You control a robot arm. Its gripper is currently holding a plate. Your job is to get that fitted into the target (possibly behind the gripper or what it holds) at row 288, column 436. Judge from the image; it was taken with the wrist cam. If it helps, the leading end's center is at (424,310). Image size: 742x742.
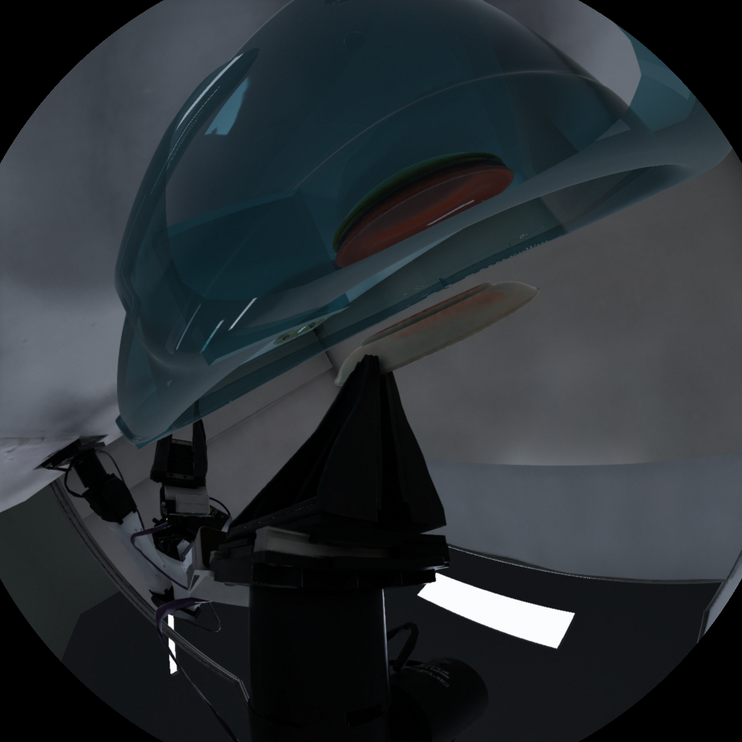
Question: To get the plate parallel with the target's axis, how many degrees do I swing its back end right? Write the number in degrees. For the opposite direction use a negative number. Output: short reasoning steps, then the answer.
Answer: Leading end at (424,310)
10 mm back along its center line: (431,323)
If it were straight, that would be at (431,323)
The difference has a component of 0.2 px left
At about 1.47 px/mm, that's 0.2 / 1.47 = 0.1 mm
Its back end leans asin(0.1 / 10) = 1° that way, so its leading end points right
Answer: 1

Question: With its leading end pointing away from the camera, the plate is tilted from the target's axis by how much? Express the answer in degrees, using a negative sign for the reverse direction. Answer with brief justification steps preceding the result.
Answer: If it were straight, the plate would be seen about 92° from end-on
It's seen about 91° from end-on
Its back end leans 92 - 91 = 1° towards the camera, so its leading end points away from the camera
Answer: 1

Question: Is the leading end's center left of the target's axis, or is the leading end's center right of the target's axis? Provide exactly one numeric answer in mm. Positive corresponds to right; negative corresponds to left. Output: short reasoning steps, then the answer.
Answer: Leading end at (424,310), target at (436,288)
Gap along the axis ≈ 9.7 mm
Pushed straight in, it lands at (418,297)
Its miss has a component of 20.6 px left
Scale that way ≈ 1.47 px/mm
Offset = 20.6 / 1.47 = 14.0 mm
Answer: -14.0

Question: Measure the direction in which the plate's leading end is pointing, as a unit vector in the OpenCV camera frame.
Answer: [-0.44, -0.89, -0.12]

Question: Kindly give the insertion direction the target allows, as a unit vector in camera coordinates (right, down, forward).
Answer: [-0.46, -0.88, -0.13]

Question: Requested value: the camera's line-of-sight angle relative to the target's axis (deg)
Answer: 89
